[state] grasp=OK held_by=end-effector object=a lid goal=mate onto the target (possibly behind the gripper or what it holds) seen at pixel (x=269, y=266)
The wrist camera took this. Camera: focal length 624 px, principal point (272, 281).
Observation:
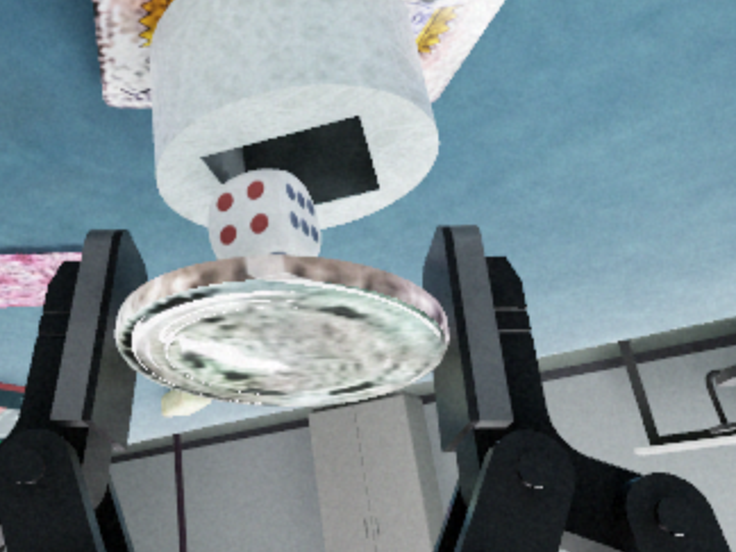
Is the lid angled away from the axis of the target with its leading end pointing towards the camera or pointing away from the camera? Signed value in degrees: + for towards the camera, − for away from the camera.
-9
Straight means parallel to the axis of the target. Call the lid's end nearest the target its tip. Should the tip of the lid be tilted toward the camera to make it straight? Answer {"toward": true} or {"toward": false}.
{"toward": true}
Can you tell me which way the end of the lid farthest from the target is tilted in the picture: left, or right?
Left
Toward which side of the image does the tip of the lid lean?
Right
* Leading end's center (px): (281, 338)
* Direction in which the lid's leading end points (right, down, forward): [0.02, -0.88, 0.48]
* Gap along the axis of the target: 15.6 mm
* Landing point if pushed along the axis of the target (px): (272, 261)
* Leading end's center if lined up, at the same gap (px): (278, 342)
